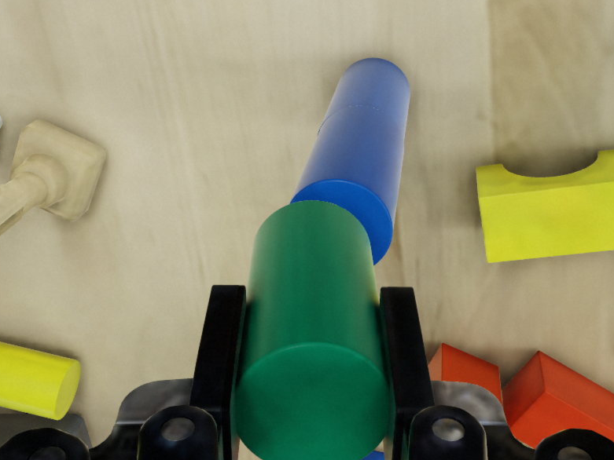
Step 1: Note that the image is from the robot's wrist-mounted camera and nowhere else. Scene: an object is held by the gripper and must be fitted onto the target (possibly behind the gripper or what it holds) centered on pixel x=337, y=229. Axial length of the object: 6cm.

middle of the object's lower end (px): (311, 252)
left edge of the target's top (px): (284, 214)
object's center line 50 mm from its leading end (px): (312, 378)
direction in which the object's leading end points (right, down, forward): [-0.04, -0.40, 0.92]
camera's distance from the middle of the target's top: 21.2 cm
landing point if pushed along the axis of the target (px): (321, 221)
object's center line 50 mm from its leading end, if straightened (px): (271, 382)

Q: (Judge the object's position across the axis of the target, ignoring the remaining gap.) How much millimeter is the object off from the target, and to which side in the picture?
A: 4.8 mm to the left

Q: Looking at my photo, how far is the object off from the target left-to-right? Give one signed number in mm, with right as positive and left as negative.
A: -4.8 mm

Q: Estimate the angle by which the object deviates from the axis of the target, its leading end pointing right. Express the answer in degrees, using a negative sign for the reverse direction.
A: -8

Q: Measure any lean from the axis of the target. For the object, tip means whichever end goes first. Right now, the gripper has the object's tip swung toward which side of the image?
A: Left

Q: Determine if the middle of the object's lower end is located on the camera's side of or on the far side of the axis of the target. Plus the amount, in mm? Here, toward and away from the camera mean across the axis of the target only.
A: camera's side, 1.0 mm

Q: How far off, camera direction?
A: 1.0 mm too close to the camera.

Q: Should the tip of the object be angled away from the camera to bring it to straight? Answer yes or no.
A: no

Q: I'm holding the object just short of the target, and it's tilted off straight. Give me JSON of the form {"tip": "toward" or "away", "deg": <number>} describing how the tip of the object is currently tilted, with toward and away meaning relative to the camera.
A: {"tip": "away", "deg": 4}
